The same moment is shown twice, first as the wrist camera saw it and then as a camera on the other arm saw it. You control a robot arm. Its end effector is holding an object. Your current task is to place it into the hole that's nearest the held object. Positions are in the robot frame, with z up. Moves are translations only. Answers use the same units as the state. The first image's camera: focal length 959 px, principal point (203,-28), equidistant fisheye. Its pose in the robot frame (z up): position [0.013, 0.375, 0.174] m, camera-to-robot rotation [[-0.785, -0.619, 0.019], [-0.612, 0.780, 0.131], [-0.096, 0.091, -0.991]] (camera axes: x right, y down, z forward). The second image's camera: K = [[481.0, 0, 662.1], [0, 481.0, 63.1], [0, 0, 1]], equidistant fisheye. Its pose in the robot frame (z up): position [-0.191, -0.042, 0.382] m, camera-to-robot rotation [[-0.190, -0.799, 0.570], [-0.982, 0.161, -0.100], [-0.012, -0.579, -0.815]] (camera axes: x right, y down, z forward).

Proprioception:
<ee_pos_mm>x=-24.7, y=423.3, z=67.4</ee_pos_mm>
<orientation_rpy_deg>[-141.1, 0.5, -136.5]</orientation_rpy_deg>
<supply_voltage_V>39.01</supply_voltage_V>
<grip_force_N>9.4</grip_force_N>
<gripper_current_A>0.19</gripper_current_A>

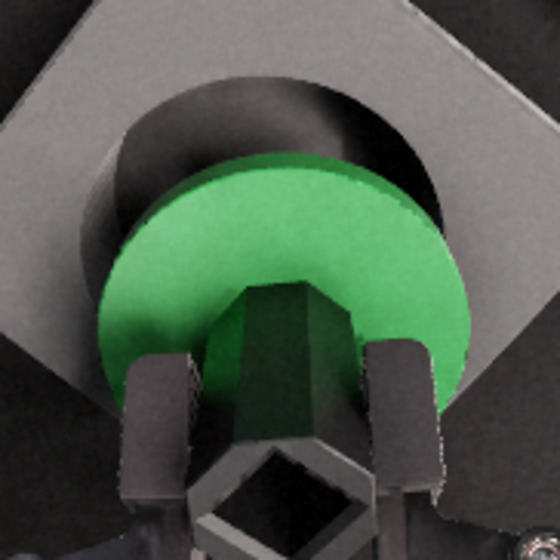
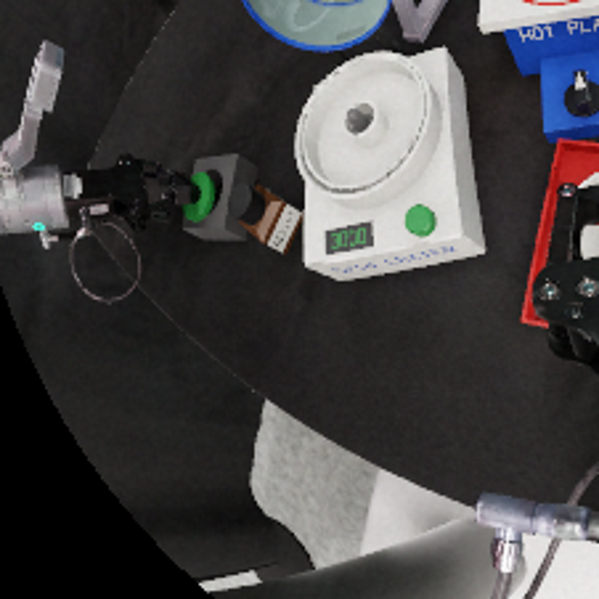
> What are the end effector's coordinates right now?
x=-24.7, y=423.3, z=67.4
